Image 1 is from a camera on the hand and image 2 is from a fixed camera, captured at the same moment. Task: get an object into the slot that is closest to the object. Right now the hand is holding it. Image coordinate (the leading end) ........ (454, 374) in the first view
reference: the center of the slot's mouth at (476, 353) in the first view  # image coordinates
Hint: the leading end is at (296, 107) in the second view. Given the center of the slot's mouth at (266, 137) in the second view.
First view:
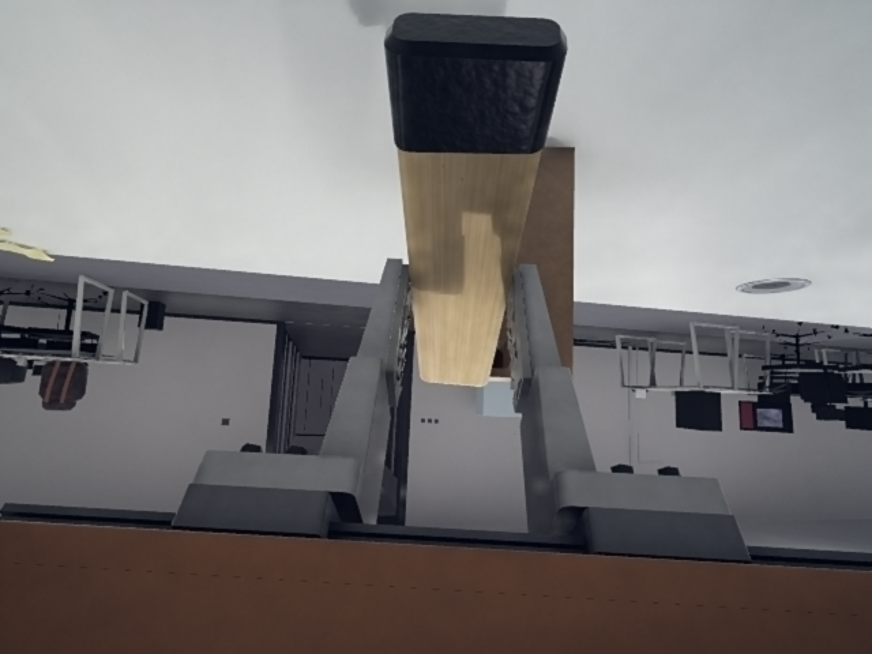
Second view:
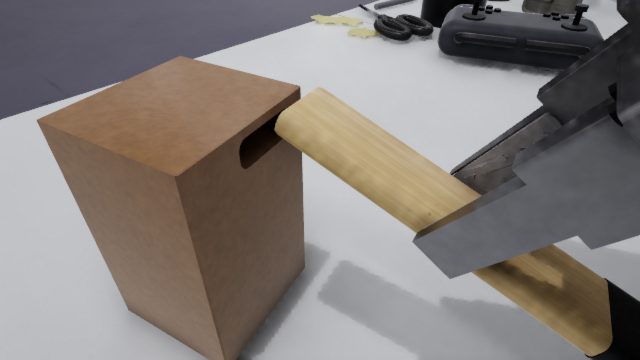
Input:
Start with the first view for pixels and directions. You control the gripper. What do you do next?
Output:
Tilt the object's rear end 21 deg down in the image, pivoting on its leading end. Turn it 2 deg counterclockwise, as seen from its rear end. Move the object 9.7 mm right and 9.4 mm up in the image. Then guide it straight in.
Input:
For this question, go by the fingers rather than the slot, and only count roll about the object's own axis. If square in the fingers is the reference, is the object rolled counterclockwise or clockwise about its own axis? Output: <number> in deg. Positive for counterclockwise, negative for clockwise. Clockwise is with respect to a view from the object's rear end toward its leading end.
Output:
-2
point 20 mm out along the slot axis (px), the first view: (478, 349)
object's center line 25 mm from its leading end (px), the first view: (455, 347)
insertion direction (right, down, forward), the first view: [0.04, 0.14, 0.99]
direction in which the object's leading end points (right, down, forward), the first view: [0.01, 0.49, 0.87]
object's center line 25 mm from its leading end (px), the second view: (354, 147)
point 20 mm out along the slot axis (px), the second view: (315, 153)
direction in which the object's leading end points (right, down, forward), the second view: [-0.80, -0.58, 0.14]
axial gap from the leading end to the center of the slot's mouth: 7.4 mm
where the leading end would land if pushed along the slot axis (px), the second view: (279, 102)
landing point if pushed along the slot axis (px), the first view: (454, 375)
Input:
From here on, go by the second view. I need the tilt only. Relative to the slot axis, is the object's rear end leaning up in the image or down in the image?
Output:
down
